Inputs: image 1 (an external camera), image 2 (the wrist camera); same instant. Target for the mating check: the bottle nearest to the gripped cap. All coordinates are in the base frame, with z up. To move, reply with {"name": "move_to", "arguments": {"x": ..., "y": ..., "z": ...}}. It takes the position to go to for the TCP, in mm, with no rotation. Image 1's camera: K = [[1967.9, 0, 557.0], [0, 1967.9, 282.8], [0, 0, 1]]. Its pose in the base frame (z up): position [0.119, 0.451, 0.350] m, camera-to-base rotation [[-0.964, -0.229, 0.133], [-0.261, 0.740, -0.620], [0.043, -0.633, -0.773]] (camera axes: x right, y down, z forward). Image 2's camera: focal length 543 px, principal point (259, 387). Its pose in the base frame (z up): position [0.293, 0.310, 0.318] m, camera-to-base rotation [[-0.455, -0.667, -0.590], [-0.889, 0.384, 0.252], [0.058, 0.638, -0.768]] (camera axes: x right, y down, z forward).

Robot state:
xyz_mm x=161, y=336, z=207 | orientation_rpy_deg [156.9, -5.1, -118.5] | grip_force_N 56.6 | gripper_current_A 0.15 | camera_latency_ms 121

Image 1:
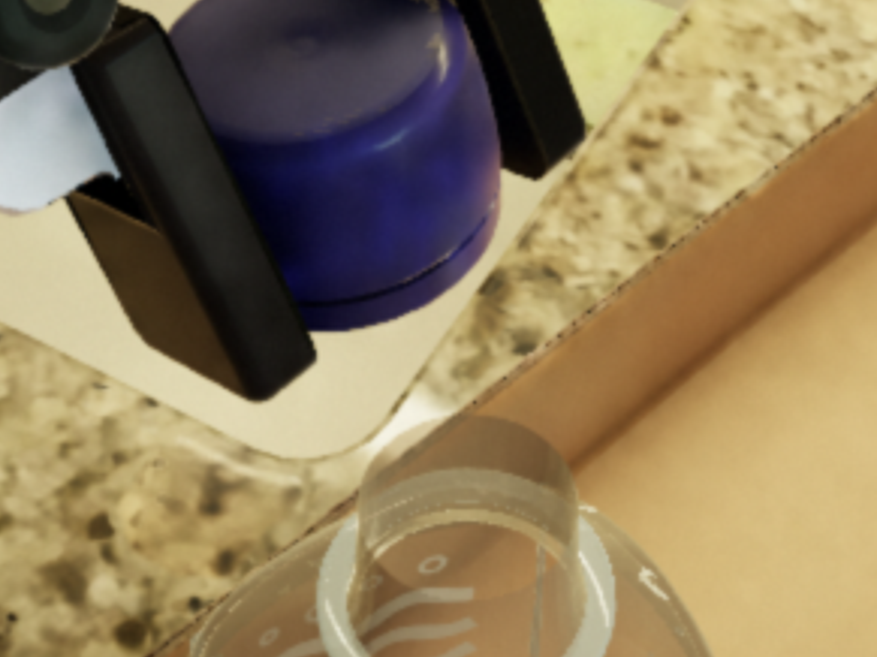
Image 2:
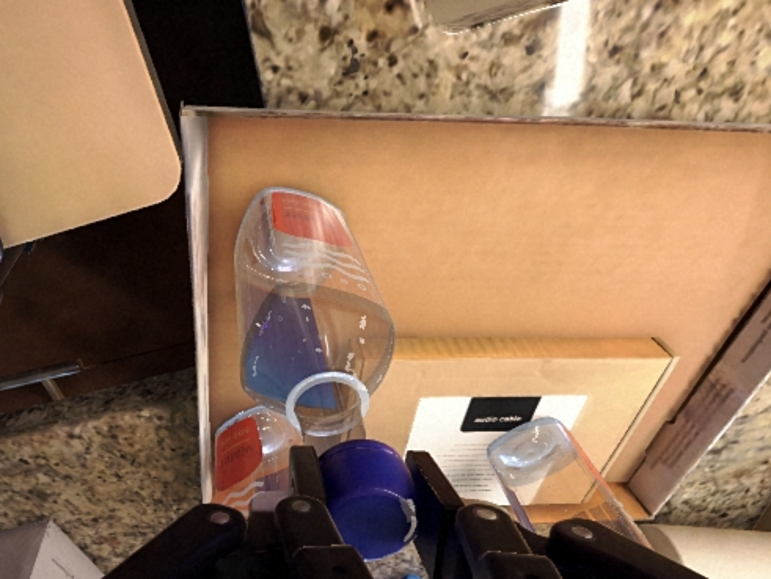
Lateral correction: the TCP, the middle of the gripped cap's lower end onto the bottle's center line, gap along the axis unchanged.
{"name": "move_to", "arguments": {"x": 147, "y": 343, "z": 207}}
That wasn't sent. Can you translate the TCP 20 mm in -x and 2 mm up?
{"name": "move_to", "arguments": {"x": 141, "y": 336, "z": 209}}
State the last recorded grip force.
56.6 N
